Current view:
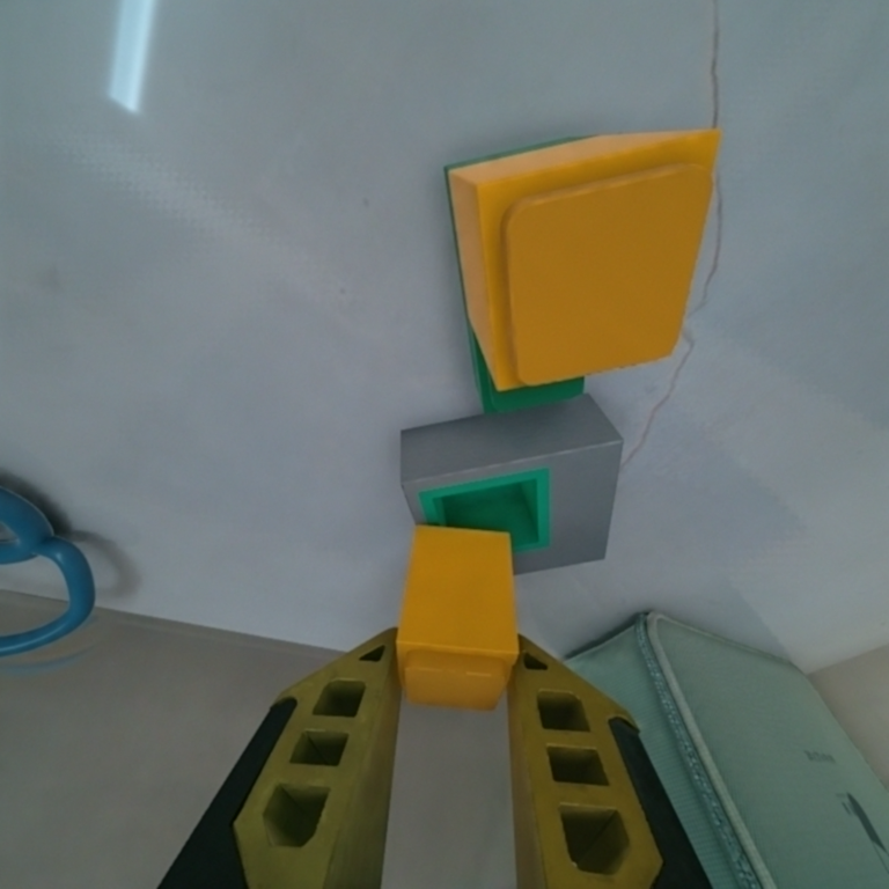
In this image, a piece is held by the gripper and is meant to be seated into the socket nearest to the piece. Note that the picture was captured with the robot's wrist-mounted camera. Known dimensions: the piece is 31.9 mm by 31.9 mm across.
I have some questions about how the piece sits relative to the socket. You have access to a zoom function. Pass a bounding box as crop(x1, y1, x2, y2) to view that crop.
crop(260, 420, 650, 810)
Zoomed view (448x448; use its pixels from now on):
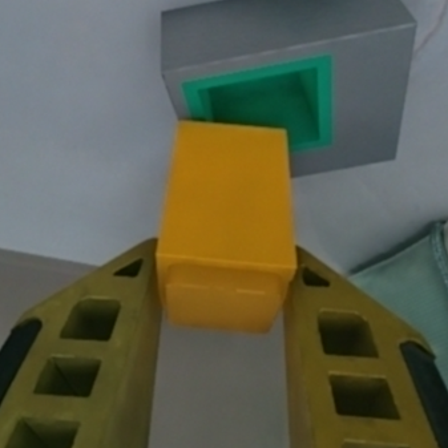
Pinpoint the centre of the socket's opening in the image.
(263, 116)
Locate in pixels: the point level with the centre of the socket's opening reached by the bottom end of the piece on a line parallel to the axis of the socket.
(225, 138)
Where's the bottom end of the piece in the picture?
(228, 156)
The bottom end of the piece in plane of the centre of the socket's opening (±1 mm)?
no
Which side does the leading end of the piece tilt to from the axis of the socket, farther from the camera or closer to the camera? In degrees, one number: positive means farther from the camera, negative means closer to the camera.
1
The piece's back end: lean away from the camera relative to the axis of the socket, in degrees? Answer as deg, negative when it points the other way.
-1
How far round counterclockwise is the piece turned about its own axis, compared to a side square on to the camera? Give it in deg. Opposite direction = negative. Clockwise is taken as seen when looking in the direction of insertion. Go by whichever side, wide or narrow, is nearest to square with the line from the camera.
-2
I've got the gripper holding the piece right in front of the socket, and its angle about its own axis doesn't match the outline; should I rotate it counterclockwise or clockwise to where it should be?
Rotate it 13° counterclockwise.
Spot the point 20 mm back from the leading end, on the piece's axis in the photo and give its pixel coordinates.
(225, 217)
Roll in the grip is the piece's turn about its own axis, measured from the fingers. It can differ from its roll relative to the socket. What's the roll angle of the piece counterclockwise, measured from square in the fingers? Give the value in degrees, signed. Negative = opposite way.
-5
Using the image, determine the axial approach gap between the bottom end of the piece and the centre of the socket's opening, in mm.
7
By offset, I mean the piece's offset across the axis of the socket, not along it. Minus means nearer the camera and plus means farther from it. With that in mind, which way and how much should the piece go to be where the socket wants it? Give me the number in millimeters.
-8 mm
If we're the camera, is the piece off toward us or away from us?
away from us
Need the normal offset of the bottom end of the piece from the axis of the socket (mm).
15
